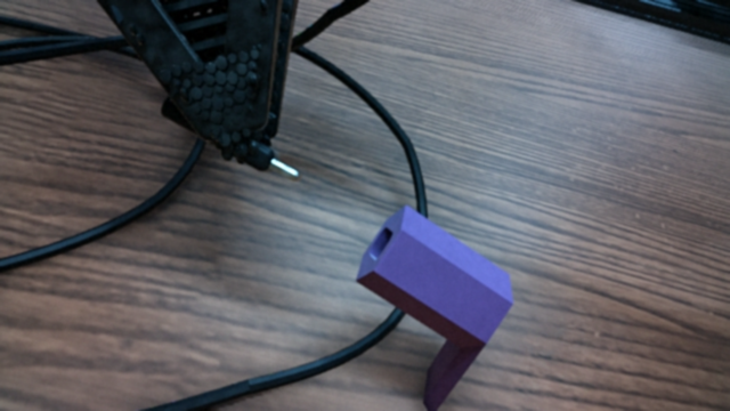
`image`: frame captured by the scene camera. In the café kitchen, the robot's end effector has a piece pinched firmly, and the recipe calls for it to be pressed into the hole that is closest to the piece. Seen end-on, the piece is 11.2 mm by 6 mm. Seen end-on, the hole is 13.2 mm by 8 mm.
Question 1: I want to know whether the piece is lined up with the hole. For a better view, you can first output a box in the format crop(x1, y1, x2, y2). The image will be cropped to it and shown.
crop(140, 30, 440, 330)
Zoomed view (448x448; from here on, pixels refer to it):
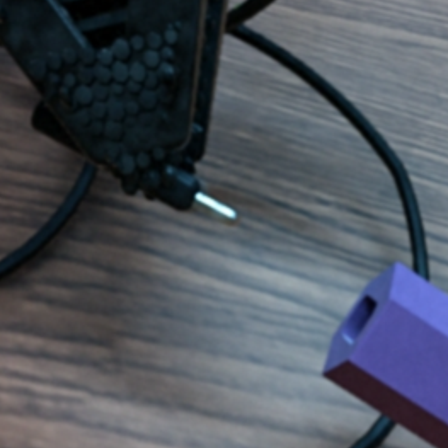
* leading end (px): (237, 222)
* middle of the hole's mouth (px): (358, 318)
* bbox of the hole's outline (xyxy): [342, 295, 377, 343]
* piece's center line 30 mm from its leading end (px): (72, 130)
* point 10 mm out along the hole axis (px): (309, 285)
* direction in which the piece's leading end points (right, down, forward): [0.87, 0.49, 0.04]
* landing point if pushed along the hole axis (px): (366, 307)
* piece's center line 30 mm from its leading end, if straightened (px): (74, 114)
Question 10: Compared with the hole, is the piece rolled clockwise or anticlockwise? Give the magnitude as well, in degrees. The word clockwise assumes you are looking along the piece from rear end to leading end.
0°
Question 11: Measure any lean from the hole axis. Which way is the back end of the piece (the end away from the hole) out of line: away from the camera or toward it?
Away from the camera
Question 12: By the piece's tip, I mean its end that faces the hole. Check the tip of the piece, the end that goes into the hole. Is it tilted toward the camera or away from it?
Toward the camera
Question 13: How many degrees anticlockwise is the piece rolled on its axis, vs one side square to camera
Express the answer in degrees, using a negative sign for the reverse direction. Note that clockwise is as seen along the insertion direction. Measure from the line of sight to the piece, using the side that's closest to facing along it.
-1
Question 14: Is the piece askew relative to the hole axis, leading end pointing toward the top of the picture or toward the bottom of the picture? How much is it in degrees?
up, 4°
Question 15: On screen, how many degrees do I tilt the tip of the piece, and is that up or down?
4°, down
